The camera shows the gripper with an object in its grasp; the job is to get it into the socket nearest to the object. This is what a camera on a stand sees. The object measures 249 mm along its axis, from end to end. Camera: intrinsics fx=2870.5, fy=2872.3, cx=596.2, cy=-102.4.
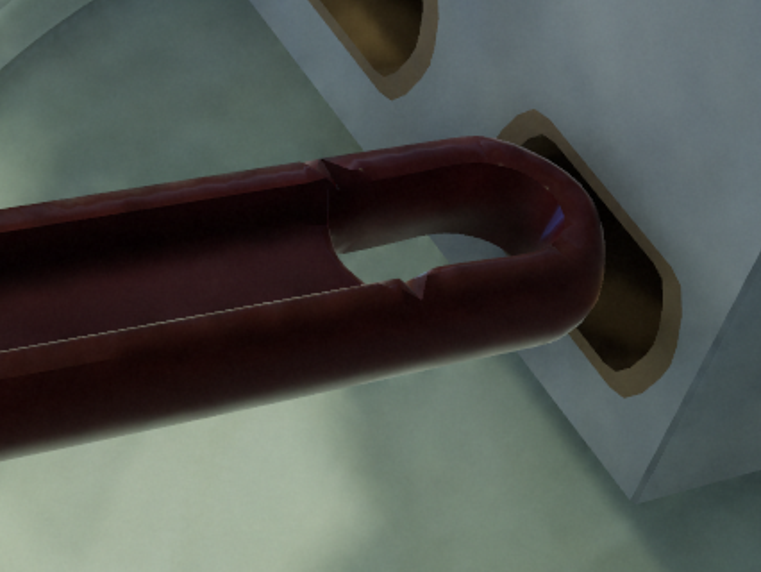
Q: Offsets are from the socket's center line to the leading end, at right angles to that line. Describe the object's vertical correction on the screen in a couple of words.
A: Move it down
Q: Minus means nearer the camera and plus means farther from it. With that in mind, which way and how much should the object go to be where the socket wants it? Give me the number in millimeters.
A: +4.4 mm
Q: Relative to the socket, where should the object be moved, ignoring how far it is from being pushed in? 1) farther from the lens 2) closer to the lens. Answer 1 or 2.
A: 1
